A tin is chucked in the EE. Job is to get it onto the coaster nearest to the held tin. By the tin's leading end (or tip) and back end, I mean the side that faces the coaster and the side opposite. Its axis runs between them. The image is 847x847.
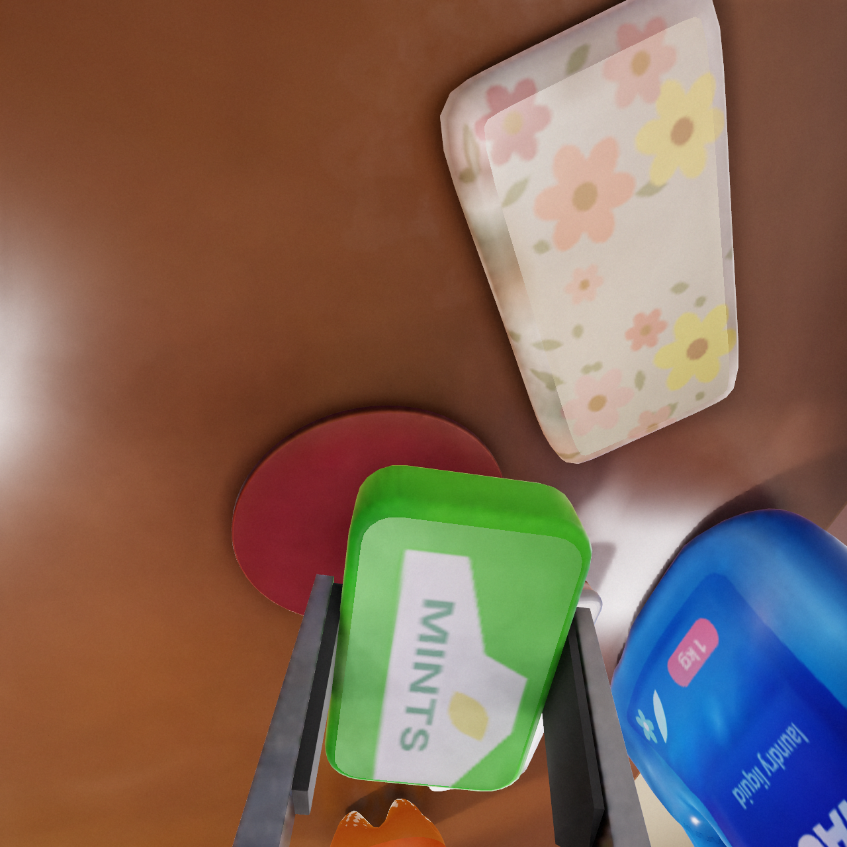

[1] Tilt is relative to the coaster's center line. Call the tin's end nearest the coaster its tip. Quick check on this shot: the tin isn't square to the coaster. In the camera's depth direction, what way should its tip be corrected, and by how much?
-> Toward the camera, 12°
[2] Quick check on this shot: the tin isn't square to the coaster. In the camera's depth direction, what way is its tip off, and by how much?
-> Away from the camera, 12°
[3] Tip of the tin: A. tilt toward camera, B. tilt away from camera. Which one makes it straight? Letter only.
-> A
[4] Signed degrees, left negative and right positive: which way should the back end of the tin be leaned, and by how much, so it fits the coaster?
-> +11°
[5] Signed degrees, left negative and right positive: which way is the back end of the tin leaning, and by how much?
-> -11°
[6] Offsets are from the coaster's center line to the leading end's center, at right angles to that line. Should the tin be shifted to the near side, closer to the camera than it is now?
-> No
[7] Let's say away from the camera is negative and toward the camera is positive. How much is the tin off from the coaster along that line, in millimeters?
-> +4.8 mm
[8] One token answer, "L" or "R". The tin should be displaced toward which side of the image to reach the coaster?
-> L
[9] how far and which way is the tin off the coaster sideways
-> 13.1 mm right
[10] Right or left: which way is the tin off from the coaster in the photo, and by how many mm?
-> Right, 13.1 mm
